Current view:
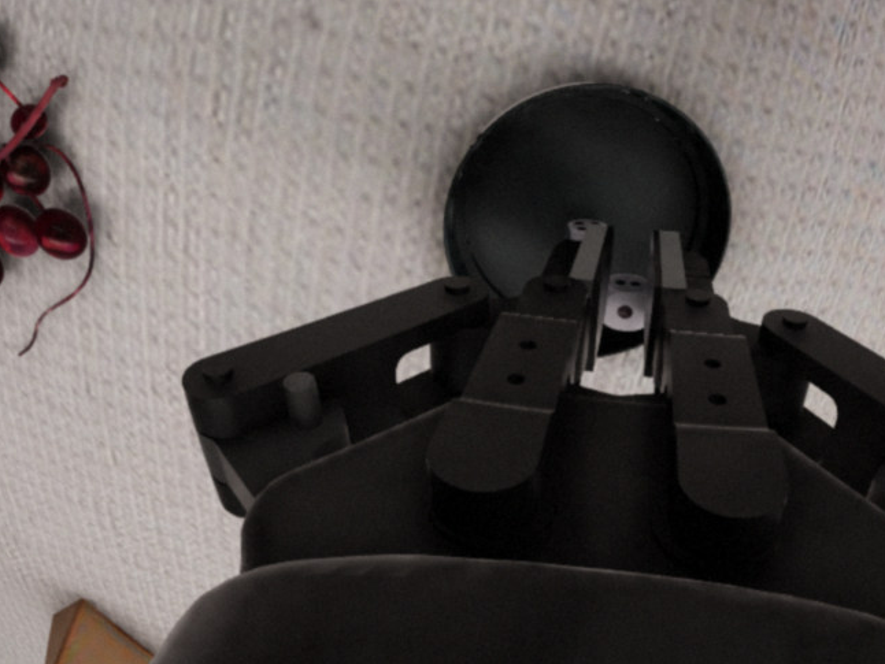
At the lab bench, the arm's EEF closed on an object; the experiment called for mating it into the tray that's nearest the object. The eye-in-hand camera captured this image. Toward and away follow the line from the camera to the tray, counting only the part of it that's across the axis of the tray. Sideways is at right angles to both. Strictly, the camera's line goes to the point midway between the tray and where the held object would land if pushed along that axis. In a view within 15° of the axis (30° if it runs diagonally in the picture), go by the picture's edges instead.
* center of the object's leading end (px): (627, 292)
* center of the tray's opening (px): (593, 232)
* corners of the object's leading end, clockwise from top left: (608, 271), (649, 276), (645, 312), (604, 308)
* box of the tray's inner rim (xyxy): [449, 88, 727, 355]
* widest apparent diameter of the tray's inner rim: 284 px
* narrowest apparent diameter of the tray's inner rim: 262 px
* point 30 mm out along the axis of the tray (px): (617, 277)
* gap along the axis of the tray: 6 mm
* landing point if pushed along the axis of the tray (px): (622, 283)

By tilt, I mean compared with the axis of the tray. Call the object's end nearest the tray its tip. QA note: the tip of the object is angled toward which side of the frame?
Right

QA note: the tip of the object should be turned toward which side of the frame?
Left

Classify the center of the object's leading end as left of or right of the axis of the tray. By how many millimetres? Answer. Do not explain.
0 mm

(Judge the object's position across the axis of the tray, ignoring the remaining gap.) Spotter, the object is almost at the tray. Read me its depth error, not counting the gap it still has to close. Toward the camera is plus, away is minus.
-18 mm

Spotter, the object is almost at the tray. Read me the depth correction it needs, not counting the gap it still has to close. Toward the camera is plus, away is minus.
+18 mm
